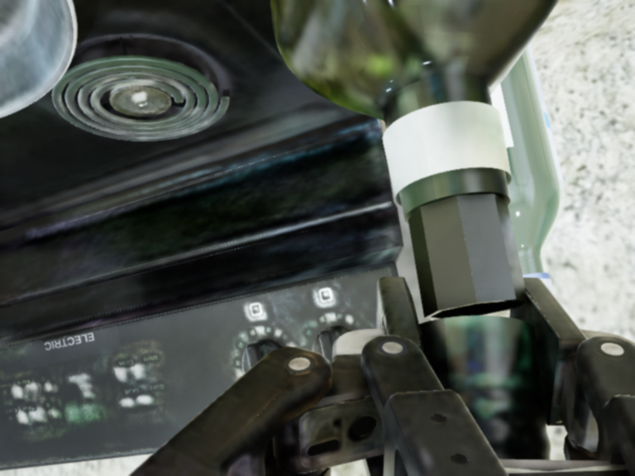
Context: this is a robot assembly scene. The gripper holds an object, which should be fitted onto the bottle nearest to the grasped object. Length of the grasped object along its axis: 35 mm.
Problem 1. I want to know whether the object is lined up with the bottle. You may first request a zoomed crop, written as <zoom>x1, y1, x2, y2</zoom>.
<zoom>360, 270, 560, 470</zoom>
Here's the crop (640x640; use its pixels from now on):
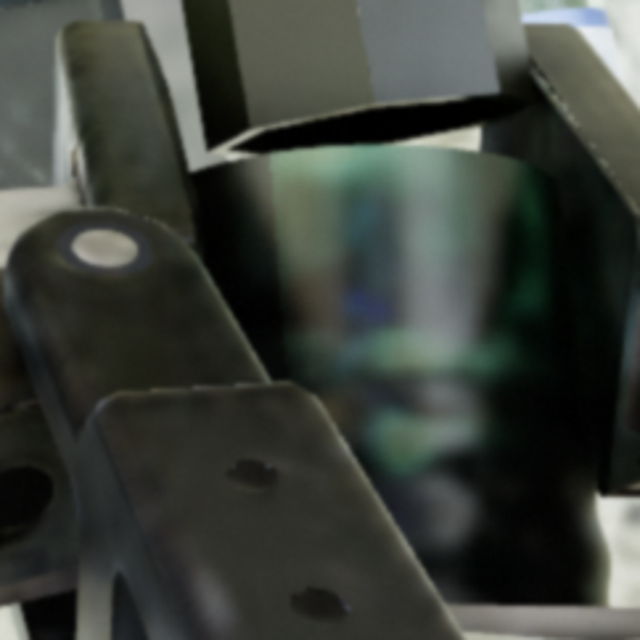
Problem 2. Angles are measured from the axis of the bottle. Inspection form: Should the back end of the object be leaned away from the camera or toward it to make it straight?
The back end should be leaned 9.7° away from the camera.
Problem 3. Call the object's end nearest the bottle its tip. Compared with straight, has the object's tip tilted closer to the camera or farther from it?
Farther from the camera.
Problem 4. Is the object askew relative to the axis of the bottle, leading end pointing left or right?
Right
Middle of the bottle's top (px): (369, 128)
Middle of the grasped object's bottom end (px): (349, 203)
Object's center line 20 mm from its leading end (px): (372, 473)
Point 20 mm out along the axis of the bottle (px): (419, 391)
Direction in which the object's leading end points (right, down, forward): [0.02, -0.91, 0.41]
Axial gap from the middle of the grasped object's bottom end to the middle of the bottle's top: 5.7 mm
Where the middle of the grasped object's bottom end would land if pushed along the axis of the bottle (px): (335, 130)
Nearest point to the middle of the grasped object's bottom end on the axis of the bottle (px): (383, 201)
